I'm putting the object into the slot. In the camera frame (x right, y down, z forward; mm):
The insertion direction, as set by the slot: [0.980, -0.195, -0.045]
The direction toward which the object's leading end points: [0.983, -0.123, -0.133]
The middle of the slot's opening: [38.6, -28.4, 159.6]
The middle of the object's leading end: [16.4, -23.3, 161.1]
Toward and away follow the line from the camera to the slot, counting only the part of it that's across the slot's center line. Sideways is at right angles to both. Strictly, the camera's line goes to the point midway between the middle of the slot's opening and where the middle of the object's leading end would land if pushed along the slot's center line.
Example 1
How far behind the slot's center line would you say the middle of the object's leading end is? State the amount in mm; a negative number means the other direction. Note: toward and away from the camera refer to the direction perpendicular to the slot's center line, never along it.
0.4
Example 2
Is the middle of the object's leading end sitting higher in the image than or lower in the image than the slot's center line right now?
Lower
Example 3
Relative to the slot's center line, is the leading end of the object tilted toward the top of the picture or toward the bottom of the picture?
Down
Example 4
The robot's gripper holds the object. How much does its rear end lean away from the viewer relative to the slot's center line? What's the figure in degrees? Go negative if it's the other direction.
6
